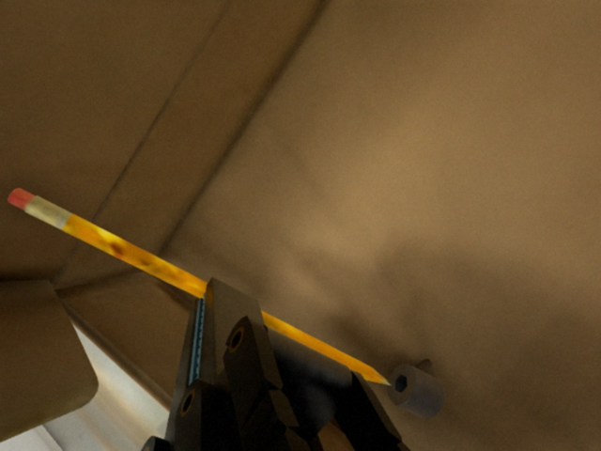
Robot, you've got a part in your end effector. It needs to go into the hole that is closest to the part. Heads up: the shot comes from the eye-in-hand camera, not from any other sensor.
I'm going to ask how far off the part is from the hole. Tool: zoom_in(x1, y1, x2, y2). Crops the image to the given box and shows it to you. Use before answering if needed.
zoom_in(340, 340, 440, 440)
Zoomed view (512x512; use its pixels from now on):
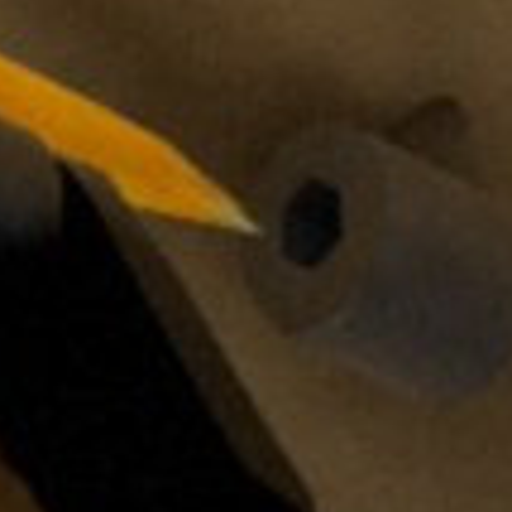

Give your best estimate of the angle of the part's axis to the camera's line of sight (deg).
45°

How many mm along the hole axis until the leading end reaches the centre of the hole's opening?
2.9 mm

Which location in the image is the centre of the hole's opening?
[311, 223]

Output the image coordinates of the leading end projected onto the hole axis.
[290, 212]

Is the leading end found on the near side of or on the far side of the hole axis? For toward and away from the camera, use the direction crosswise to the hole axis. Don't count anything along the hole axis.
Far side

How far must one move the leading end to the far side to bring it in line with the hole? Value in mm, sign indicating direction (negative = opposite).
-3.0

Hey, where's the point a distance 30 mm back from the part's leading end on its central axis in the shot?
[60, 127]

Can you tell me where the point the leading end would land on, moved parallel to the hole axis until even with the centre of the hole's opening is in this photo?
[284, 241]

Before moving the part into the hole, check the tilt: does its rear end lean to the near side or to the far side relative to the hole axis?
Near side

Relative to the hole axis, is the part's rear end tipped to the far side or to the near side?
Near side

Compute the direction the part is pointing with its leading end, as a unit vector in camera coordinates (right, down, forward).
[0.78, 0.51, 0.37]

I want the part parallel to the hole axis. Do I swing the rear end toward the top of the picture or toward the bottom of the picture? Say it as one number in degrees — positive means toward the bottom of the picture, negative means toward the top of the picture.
0

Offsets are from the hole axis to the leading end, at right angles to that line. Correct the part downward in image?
No

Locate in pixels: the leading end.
[263, 230]
